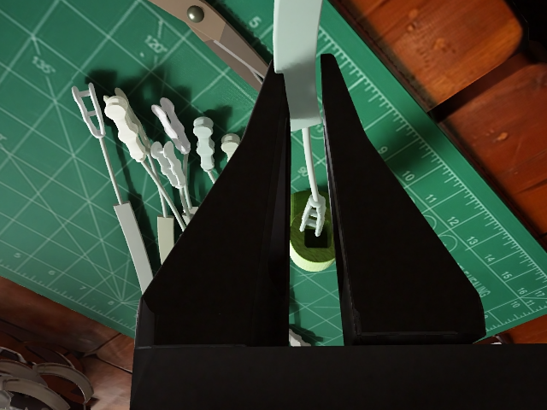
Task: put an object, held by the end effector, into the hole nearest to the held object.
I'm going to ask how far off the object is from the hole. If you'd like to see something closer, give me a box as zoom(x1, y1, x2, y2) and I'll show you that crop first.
zoom(270, 190, 370, 290)
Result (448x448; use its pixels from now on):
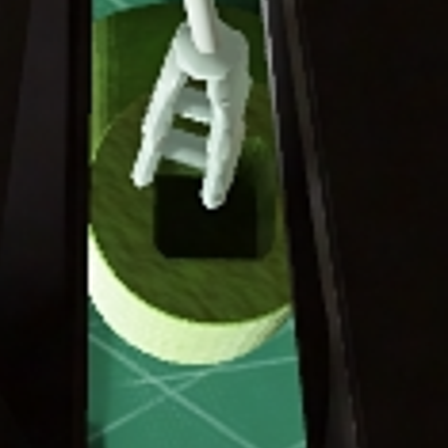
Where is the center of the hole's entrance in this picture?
(215, 197)
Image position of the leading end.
(186, 164)
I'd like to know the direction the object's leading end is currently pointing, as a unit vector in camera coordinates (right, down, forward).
[-0.03, 0.37, 0.93]
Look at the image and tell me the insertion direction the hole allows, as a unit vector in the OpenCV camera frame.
[0.02, 0.24, 0.97]
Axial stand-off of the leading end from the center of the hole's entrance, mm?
Unclear from nearly end-on: about 0 to 20 mm. A look from the side would help.
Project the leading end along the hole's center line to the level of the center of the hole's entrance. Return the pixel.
(181, 182)
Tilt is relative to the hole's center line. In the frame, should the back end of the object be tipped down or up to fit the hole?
down
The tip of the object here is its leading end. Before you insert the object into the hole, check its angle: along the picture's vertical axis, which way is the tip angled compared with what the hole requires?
Down
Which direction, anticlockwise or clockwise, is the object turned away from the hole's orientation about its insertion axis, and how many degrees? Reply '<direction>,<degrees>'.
clockwise,17
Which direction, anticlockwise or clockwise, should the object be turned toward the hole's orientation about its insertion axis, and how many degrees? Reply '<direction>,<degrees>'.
anticlockwise,17
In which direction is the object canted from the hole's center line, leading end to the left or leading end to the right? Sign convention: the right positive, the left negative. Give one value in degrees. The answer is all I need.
-3
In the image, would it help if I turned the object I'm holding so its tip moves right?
Yes
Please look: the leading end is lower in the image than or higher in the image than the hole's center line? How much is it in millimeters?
1.7 mm higher
